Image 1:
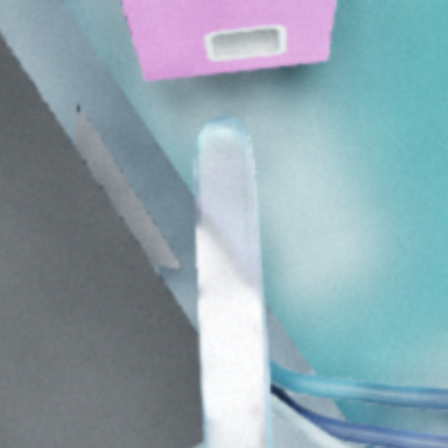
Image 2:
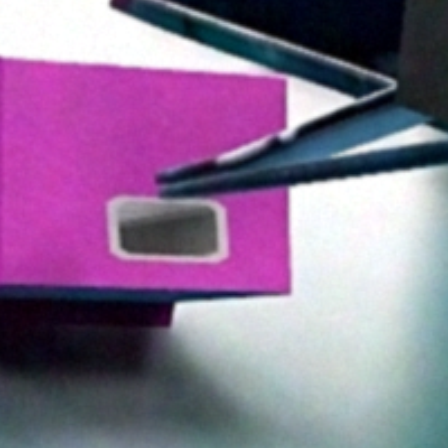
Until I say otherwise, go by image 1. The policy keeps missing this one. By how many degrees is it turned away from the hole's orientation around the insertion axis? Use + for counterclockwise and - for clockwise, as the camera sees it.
9°
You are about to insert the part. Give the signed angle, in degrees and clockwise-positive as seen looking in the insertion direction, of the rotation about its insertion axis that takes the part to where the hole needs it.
+9°
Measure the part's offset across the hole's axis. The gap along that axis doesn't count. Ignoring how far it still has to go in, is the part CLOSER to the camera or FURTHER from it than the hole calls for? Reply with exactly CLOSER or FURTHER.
CLOSER
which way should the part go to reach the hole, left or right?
right
